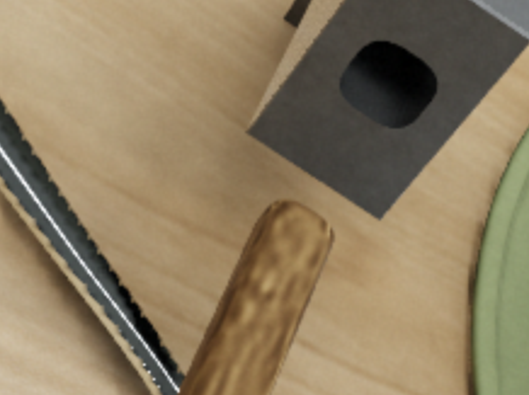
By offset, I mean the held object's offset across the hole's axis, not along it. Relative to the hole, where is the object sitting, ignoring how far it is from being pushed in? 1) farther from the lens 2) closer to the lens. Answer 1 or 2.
1
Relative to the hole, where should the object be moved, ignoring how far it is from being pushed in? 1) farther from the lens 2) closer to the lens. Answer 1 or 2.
2
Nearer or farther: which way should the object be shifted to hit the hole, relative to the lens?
Nearer
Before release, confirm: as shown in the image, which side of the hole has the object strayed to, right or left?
Left
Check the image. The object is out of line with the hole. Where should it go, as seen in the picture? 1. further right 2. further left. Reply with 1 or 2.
1
